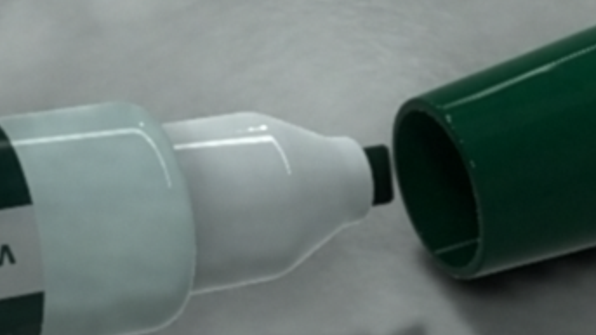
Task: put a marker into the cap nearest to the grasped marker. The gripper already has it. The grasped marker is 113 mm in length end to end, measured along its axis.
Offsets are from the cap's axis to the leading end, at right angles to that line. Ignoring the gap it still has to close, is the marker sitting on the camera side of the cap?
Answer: Yes

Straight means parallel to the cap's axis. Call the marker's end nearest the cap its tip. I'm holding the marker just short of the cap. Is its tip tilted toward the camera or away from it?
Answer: Away from the camera.

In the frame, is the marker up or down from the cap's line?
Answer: It's up from the line in the frame.

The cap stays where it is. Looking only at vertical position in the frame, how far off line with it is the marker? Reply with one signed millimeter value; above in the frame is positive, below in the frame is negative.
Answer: +2.4 mm

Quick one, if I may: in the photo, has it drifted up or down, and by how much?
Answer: Up, 2.4 mm

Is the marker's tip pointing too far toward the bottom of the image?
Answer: Yes

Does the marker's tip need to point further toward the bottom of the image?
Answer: No

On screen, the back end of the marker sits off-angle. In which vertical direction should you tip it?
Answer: Down
